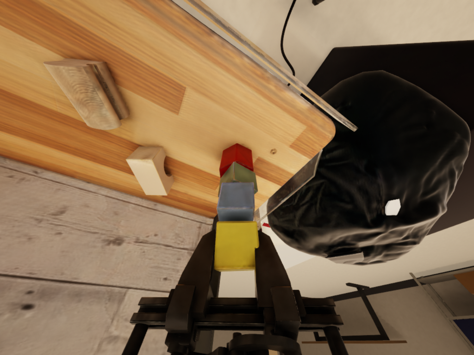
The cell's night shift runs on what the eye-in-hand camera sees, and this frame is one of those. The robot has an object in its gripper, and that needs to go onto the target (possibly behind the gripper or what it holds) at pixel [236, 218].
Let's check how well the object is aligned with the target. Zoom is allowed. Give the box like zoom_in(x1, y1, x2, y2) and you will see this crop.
zoom_in(170, 190, 270, 290)
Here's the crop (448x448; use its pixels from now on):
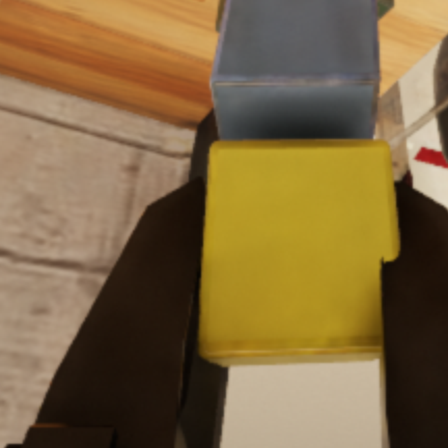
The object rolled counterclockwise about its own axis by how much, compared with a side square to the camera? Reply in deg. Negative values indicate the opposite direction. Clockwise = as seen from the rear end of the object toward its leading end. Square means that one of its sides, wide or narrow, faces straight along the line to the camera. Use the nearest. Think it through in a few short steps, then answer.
Across its leading end, its midline runs from (213, 165) to (375, 163)
Square to the camera, that would run from (213, 167) to (376, 161)
So it's rolled about 4° clockwise
Final answer: -4
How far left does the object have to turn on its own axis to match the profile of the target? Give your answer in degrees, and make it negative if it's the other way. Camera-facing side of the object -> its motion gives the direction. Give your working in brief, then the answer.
Across its leading end, its midline runs from (213, 165) to (375, 163)
Matched to the target, that would run from (213, 167) to (376, 161)
So it's rolled about 5° right
Final answer: 5
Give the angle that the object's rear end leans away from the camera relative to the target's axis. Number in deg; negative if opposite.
14
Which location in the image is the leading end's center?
(295, 164)
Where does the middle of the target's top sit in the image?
(296, 130)
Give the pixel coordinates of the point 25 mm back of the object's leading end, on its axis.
(299, 327)
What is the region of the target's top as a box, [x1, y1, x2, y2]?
[207, 79, 382, 172]
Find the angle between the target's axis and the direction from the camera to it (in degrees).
57 deg
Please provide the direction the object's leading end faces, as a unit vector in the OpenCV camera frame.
[-0.03, -0.82, 0.58]
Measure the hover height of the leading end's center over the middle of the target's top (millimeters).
5.6 mm
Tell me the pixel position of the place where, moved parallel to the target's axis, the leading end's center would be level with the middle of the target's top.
(295, 136)
